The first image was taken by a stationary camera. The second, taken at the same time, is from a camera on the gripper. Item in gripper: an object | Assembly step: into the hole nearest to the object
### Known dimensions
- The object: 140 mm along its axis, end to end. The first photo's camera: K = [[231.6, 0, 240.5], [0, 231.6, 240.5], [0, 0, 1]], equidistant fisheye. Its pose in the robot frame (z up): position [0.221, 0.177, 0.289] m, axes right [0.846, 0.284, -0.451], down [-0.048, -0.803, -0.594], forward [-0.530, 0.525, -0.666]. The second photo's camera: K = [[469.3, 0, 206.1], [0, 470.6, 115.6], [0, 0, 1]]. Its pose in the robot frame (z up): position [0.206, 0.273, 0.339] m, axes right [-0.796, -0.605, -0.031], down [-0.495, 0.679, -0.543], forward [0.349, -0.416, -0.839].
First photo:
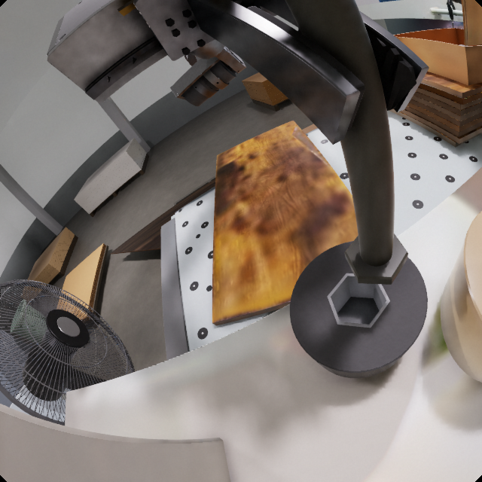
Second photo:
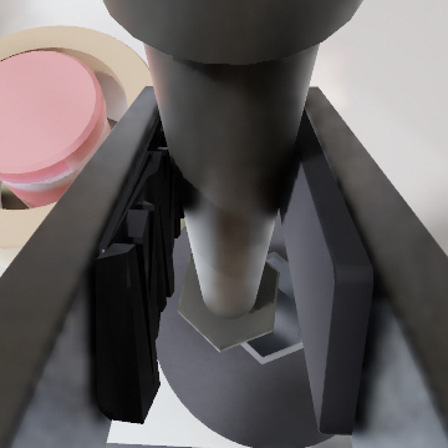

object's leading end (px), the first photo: [376, 259]
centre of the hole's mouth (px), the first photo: [358, 298]
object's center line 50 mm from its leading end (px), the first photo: [371, 184]
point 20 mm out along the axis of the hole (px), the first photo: [356, 284]
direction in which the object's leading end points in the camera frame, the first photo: [0.46, 0.60, 0.65]
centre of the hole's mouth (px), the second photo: [268, 304]
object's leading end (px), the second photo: [229, 294]
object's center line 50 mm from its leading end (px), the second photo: [232, 249]
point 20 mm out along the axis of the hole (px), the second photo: [273, 292]
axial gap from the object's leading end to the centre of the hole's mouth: 26.9 mm
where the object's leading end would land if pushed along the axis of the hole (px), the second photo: [228, 310]
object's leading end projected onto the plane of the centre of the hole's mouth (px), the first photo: [375, 282]
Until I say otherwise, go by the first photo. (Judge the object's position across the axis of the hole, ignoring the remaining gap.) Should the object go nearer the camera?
Yes
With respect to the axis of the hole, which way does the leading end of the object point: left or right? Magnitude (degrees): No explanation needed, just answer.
right, 1 degree
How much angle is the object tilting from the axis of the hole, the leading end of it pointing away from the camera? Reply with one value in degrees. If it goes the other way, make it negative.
-1
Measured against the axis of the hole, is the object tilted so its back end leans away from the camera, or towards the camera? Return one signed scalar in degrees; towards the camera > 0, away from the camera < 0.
-1
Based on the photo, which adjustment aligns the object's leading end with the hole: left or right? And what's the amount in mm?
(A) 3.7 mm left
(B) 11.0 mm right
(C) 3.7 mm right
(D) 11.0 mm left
D
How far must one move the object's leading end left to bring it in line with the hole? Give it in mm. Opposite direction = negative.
11.0
